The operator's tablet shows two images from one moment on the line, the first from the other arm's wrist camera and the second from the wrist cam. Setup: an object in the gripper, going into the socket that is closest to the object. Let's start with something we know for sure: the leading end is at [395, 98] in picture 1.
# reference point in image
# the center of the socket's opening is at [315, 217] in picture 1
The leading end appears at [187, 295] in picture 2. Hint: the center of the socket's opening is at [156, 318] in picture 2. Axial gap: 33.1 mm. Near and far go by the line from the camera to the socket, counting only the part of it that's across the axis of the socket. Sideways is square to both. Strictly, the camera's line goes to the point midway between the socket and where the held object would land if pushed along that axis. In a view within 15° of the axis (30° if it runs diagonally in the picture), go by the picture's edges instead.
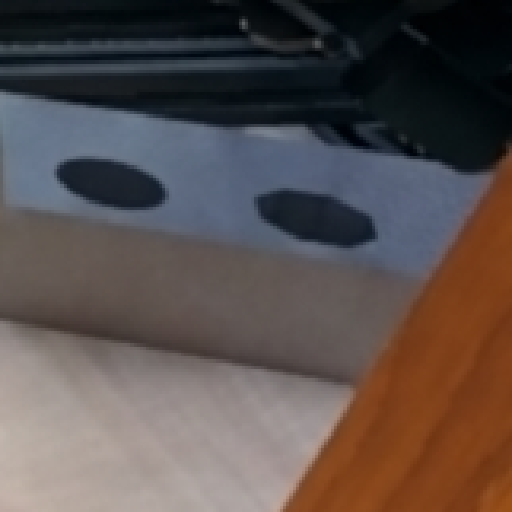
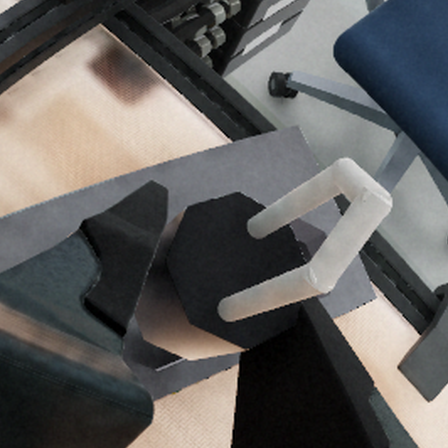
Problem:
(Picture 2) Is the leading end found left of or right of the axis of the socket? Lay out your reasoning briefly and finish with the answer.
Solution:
Leading end at [187, 295], socket at [156, 318]
Gap along the axis ≈ 33.1 mm
Pushed straight in, it lands at [162, 315]
Its miss has a component of 6.0 px right
Scale that way ≈ 3.54 px/mm
Offset = 6.0 / 3.54 = 1.7 mm
So: Right
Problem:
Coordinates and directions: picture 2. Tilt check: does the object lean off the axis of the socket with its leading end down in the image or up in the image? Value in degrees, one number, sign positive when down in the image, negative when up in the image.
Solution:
+2
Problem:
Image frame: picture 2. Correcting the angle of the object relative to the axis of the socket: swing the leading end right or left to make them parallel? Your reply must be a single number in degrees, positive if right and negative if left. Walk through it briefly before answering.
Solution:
Leading end at [187, 295]
50 mm back along its center line: [328, 224]
If it were straight, that would be at [274, 226]
The difference has a component of 57.1 px right
At about 7.22 px/mm, that's 57.1 / 7.22 = 7.9 mm
Its rear end leans asin(7.9 / 50) = 9° that way, so its leading end points left
So: +9
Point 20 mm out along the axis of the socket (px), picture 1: [357, 146]
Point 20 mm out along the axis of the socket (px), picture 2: [169, 308]
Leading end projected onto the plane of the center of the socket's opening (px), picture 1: [324, 218]
